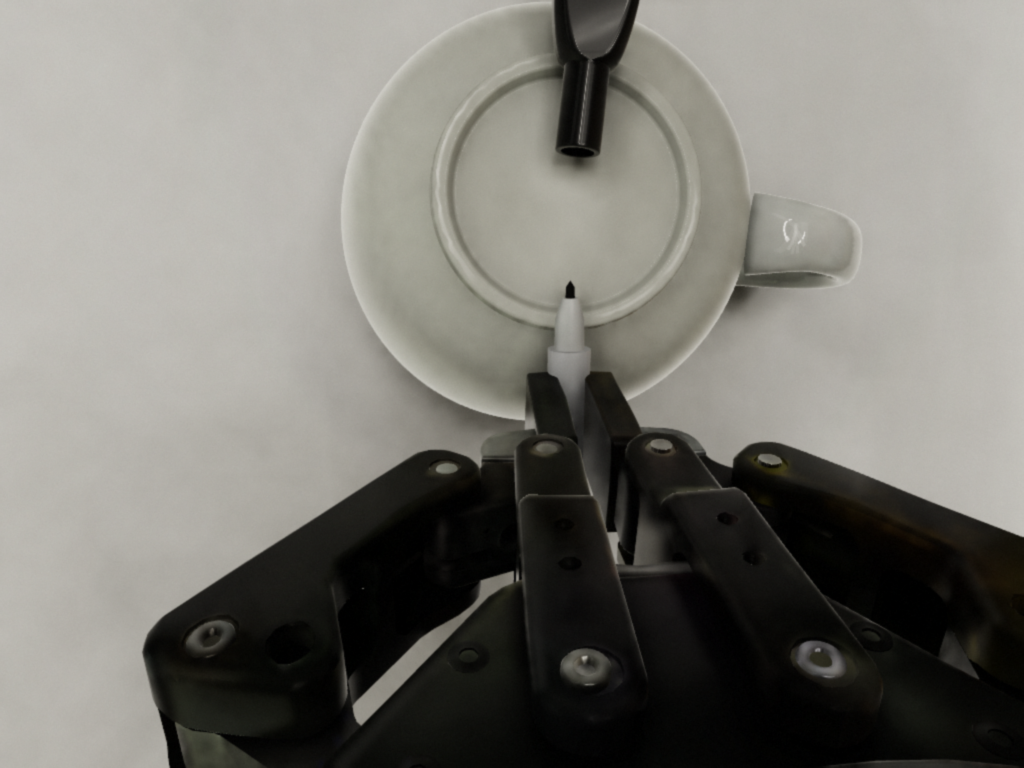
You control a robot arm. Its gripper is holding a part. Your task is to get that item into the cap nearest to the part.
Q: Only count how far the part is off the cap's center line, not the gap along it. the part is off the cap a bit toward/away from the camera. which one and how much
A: away, 2.9 mm
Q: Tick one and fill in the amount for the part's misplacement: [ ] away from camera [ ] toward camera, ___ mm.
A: Away from camera, 2.9 mm
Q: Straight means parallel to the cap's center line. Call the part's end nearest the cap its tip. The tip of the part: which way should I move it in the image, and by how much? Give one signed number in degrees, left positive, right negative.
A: -6°
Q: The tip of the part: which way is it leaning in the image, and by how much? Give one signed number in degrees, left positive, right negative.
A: 6°
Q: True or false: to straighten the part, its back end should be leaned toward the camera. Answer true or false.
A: true
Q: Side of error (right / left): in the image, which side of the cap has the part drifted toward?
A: Right
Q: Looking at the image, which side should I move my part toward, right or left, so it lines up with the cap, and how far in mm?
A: Left, 1.7 mm
